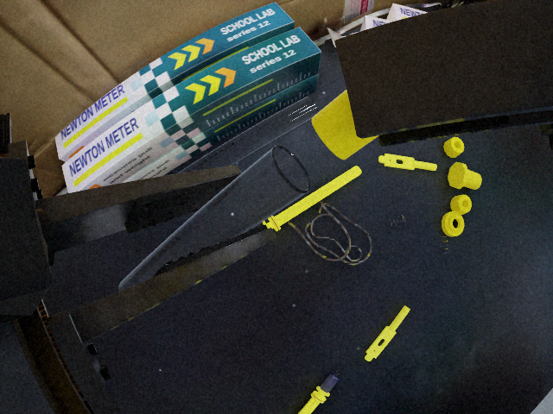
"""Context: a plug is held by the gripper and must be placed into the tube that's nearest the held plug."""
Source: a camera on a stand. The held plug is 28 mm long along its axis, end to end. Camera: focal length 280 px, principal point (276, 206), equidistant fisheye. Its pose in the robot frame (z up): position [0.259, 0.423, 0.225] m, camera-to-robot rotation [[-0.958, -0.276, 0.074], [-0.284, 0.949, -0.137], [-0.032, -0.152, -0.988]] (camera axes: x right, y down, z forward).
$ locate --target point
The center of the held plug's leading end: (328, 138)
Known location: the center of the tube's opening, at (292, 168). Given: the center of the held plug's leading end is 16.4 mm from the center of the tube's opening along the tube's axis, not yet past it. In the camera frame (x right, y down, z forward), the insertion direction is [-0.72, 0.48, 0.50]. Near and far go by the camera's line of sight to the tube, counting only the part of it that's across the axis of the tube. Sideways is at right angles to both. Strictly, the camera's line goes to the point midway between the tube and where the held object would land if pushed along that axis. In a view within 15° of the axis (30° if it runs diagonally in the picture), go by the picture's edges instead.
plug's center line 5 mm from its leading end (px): (341, 128)
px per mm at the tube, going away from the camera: 1.2
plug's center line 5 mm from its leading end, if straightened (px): (341, 129)
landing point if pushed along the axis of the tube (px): (288, 168)
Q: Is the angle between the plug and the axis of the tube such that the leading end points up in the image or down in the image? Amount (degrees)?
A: down, 2°
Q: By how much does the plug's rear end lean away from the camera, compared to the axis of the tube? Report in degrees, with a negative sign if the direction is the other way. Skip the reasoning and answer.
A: 0
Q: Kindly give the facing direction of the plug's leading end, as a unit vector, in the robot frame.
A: [0.57, 0.61, -0.56]
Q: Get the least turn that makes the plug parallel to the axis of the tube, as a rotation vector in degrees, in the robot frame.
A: [0, -1, -1]
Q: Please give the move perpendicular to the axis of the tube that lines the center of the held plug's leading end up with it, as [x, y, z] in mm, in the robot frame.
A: [-1.2, -1.0, -2.4]
